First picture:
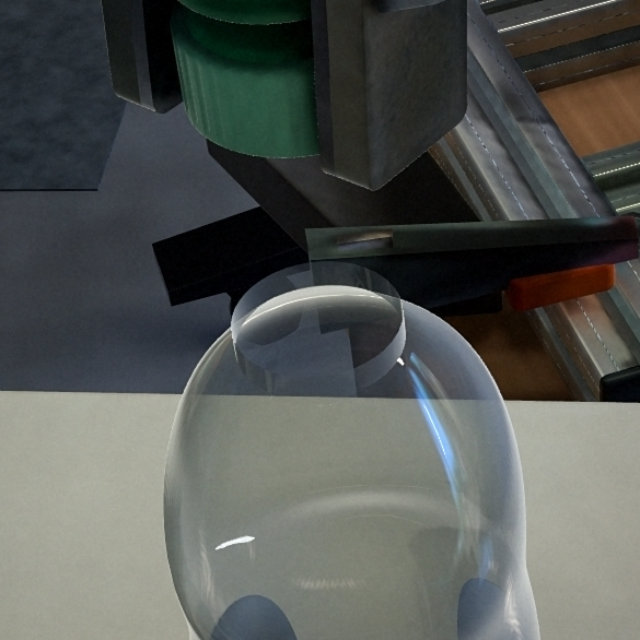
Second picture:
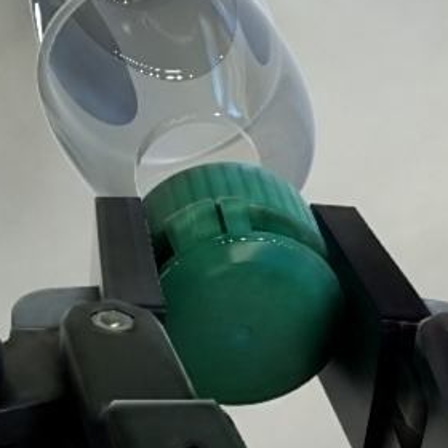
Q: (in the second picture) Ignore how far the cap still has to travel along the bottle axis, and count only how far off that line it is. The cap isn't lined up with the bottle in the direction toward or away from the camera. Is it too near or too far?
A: Too near
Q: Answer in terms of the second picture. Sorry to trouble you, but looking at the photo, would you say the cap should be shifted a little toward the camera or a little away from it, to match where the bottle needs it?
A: away
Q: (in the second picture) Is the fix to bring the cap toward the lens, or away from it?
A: Away from the lens, 6 mm.
